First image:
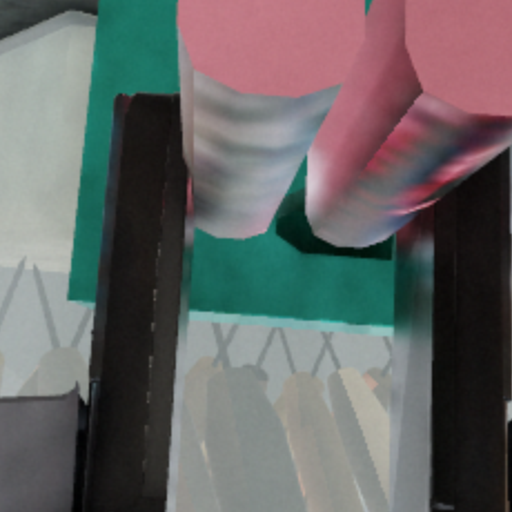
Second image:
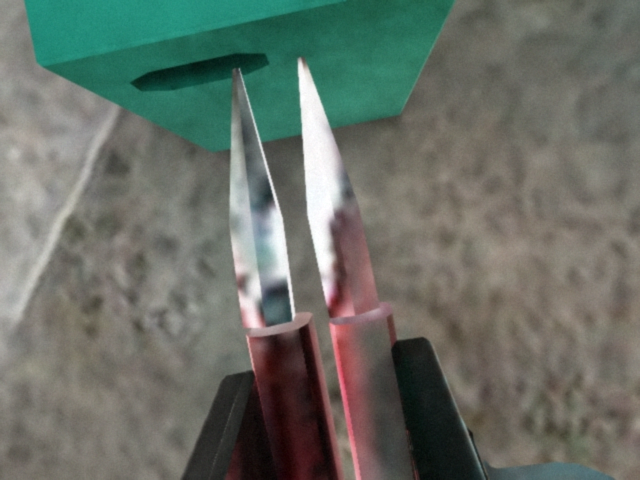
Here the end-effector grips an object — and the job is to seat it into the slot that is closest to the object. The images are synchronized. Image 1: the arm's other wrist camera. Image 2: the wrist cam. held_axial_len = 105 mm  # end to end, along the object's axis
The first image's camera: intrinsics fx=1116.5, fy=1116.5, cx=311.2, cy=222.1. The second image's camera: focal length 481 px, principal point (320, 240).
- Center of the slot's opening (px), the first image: (351, 222)
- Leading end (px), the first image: (277, 218)
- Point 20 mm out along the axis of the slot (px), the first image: (371, 204)
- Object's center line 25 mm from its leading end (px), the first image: (290, 191)
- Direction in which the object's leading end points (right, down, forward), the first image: [-0.10, 0.13, 0.99]
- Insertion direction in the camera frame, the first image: [-0.09, 0.11, 0.99]
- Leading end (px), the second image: (267, 62)
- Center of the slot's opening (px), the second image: (200, 73)
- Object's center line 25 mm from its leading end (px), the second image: (296, 218)
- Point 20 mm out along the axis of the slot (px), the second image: (224, 195)
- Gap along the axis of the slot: 0.7 mm
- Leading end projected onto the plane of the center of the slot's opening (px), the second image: (267, 58)
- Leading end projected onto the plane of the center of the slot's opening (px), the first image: (277, 218)

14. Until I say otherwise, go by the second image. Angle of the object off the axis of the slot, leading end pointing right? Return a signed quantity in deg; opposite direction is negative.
0

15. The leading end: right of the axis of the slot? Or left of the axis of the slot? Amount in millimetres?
10.8 mm right

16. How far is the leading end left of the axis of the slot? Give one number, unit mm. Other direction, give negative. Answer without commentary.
-10.8

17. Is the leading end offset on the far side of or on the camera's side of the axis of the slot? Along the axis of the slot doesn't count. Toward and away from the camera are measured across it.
Camera's side

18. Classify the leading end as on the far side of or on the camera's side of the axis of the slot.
Camera's side
